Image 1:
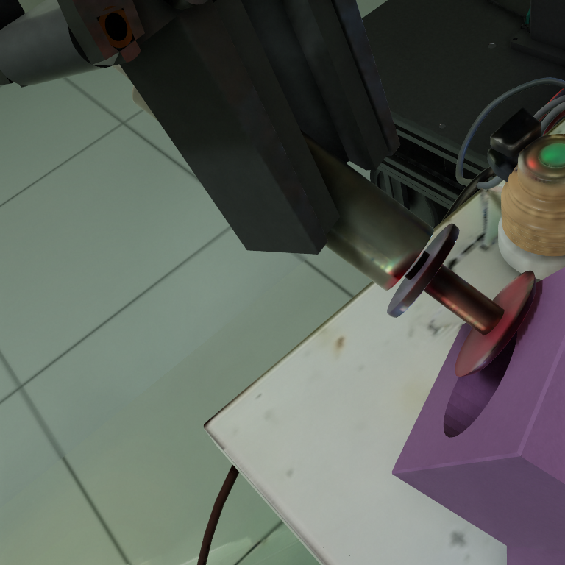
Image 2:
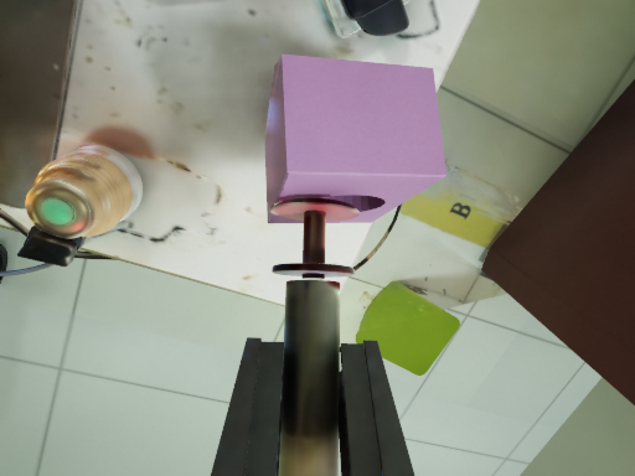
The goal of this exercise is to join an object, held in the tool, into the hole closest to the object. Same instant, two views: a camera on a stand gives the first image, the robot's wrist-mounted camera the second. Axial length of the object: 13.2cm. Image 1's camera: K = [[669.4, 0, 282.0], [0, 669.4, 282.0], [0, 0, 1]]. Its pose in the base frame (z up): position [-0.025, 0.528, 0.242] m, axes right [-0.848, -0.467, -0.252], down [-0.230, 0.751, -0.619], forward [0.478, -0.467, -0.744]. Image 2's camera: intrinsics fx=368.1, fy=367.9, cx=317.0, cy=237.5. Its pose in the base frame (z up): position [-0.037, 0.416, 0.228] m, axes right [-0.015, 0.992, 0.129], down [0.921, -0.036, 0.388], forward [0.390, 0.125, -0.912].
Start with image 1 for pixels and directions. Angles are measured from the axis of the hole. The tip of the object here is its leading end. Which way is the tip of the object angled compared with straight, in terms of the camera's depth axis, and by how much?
Toward the camera, 2°
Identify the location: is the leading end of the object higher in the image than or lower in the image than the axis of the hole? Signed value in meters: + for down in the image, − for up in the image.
-0.013
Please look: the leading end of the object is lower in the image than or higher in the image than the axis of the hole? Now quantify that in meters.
Higher, 0.013 m
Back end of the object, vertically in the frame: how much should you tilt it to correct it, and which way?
5°, down
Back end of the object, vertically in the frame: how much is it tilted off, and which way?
5°, up
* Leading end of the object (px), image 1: [500, 327]
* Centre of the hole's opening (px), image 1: [479, 376]
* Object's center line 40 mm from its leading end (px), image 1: [372, 232]
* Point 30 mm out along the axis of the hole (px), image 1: [378, 313]
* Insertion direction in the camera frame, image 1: [0.85, 0.53, 0.01]
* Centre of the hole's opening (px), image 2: [341, 205]
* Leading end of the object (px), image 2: [315, 206]
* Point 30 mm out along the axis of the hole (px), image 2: [347, 280]
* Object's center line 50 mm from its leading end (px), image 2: [311, 344]
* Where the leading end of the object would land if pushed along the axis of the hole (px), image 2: [314, 201]
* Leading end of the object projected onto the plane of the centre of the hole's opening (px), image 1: [507, 332]
